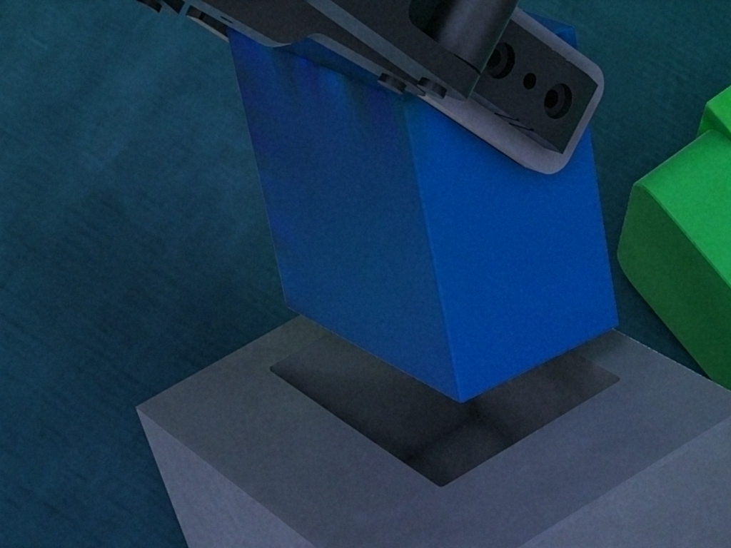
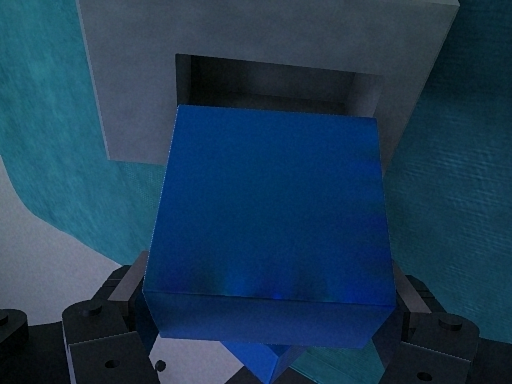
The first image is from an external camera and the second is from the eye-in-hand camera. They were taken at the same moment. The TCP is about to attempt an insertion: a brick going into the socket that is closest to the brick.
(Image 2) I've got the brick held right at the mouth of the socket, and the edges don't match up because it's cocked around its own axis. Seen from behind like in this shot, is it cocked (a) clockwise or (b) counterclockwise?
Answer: b
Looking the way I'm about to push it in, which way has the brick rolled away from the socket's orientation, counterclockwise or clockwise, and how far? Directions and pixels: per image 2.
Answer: Counterclockwise, 2.3°.
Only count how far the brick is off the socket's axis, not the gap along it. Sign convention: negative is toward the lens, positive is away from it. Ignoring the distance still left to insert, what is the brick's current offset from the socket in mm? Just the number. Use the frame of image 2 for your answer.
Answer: 6.1
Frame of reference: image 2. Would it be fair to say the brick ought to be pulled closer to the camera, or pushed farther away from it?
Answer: pulled
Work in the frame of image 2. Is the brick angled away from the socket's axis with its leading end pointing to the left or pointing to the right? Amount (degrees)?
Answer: right, 0.3°
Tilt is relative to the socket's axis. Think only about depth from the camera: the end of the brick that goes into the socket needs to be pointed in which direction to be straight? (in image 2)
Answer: Away from the camera
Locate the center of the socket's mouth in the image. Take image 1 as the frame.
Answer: (437, 373)
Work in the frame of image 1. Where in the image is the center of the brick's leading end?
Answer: (447, 316)
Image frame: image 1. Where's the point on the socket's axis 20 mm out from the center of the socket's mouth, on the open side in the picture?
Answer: (411, 289)
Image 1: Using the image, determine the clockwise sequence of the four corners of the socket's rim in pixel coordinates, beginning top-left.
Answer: (265, 368), (433, 273), (622, 379), (440, 488)
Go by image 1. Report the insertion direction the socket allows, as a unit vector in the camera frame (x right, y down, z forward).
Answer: [0.27, 0.84, 0.47]
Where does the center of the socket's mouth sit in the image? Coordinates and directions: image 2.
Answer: (274, 115)
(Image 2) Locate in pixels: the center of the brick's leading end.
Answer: (273, 147)
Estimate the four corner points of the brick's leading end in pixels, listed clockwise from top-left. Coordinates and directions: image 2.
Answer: (178, 103), (378, 116), (352, 184), (186, 174)
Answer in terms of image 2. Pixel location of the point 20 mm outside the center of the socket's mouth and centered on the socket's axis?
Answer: (273, 156)
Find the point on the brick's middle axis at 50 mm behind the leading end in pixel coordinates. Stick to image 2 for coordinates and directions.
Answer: (269, 281)
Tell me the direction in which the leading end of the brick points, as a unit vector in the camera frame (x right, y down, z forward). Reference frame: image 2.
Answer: [0.04, -0.83, 0.55]
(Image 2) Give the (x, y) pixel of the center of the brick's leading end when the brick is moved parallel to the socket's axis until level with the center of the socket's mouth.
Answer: (274, 128)
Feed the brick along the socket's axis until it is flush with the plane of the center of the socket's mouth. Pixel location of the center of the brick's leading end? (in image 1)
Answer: (459, 358)
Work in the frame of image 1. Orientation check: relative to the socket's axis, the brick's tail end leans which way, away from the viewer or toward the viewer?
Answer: away
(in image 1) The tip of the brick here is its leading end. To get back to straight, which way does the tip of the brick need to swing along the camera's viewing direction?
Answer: Away from the camera
